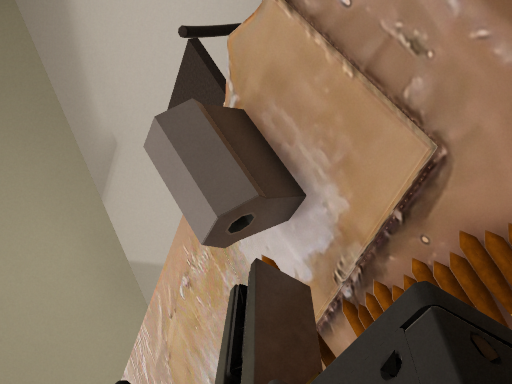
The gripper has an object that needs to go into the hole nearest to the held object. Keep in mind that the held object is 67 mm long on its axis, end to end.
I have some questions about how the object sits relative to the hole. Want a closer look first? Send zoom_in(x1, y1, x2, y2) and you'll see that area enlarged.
zoom_in(200, 180, 300, 280)
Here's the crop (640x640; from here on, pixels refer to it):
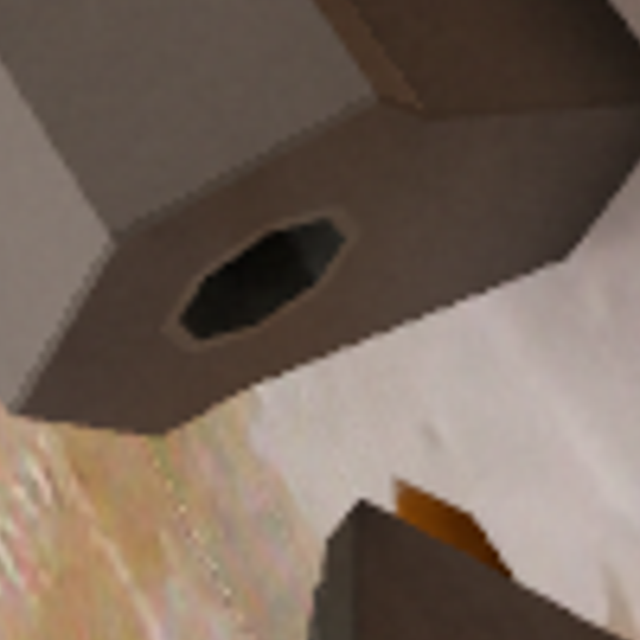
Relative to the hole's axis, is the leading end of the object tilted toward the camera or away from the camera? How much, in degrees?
6° toward
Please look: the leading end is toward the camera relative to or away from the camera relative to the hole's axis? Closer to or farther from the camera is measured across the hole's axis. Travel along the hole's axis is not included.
away
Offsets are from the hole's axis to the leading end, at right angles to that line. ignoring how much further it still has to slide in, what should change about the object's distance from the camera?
make it closer
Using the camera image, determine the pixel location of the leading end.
[393, 475]
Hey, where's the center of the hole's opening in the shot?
[262, 280]
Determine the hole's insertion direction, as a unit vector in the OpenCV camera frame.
[-0.52, -0.75, 0.41]
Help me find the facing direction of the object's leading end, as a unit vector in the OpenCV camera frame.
[-0.53, -0.79, 0.32]
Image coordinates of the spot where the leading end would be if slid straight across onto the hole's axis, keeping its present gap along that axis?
[381, 463]
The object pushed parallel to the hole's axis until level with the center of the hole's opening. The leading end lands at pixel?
[275, 294]
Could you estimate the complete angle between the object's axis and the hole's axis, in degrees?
6
